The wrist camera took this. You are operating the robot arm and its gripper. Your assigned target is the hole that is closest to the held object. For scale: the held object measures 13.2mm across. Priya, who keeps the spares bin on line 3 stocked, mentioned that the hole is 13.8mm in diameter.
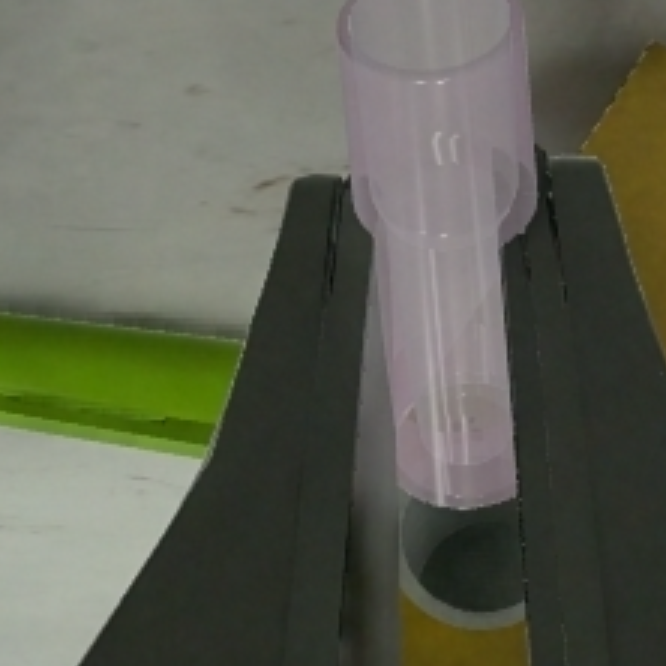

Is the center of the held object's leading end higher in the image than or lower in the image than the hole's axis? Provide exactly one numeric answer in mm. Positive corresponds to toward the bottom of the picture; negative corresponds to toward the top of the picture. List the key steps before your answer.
Leading end at (467, 440), hole at (481, 533)
Gap along the axis ≈ 28.9 mm
Pushed straight in, it lands at (480, 533)
Its miss has a component of 0.2 px toward the bottom of the picture
Scale that way ≈ 11.37 px/mm
Offset = 0.2 / 11.37 = 0.0 mm
=> 0.0

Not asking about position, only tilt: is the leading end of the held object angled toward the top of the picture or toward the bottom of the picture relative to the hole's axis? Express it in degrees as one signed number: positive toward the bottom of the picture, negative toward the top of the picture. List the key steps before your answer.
Leading end at (467, 440)
30 mm back along its center line: (440, 138)
If it were straight, that would be at (447, 307)
The difference has a component of 184.7 px toward the top of the picture
At about 14.76 px/mm, that's 184.7 / 14.76 = 12.5 mm
Its back end leans asin(12.5 / 30) = 25° that way, so its leading end points toward the bottom of the picture
=> 25

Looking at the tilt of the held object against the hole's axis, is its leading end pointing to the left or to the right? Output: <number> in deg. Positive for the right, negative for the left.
1
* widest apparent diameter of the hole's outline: 161 px
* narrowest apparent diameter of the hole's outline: 156 px
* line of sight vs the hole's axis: 14°
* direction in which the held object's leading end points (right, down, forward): [0.05, 0.69, 0.72]
